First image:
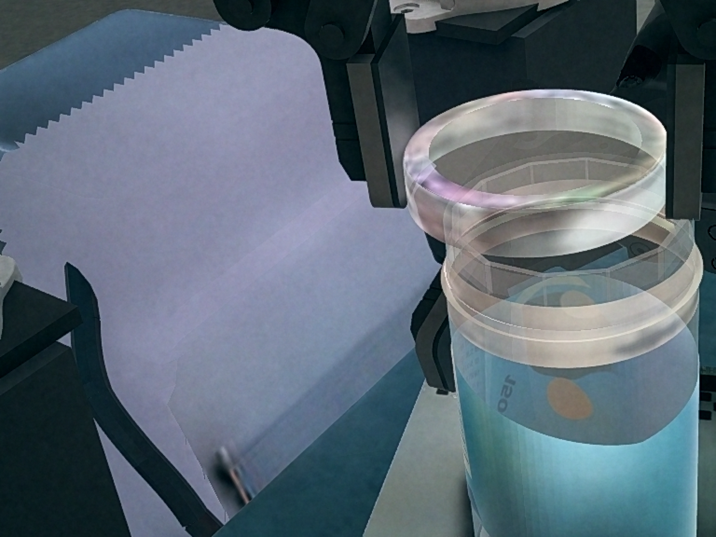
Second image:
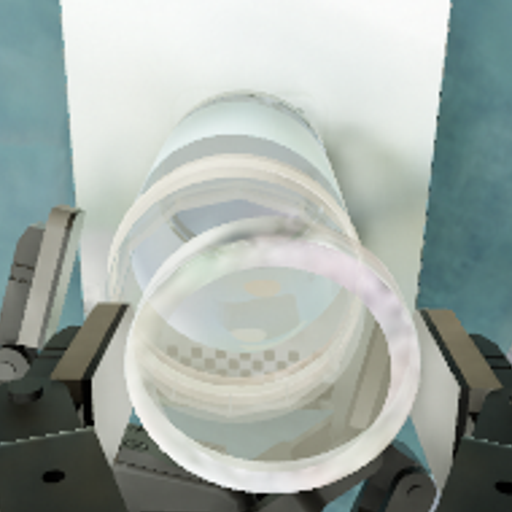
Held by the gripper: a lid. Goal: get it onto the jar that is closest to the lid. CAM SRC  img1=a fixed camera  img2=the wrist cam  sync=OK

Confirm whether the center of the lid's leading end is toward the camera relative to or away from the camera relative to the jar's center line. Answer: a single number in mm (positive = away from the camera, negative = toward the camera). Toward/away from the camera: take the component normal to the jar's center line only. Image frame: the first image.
9.2

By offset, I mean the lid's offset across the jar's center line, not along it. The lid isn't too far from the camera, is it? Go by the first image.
Yes, it is.

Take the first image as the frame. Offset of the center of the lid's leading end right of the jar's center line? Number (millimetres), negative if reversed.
-6.1

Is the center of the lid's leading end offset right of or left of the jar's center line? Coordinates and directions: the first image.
Left
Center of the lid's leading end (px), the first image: (535, 188)
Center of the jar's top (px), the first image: (566, 214)
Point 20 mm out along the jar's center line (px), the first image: (562, 127)
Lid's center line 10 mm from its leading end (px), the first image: (533, 146)
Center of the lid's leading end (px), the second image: (271, 348)
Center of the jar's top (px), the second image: (233, 308)
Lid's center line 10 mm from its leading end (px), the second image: (272, 373)
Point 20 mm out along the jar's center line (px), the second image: (230, 358)
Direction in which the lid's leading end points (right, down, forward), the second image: [0.02, -0.39, 0.92]
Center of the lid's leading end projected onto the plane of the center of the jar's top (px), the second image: (271, 344)
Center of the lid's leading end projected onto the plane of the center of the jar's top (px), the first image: (536, 194)

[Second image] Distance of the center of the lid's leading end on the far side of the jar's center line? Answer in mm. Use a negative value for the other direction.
8.0

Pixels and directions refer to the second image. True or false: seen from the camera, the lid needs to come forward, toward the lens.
True
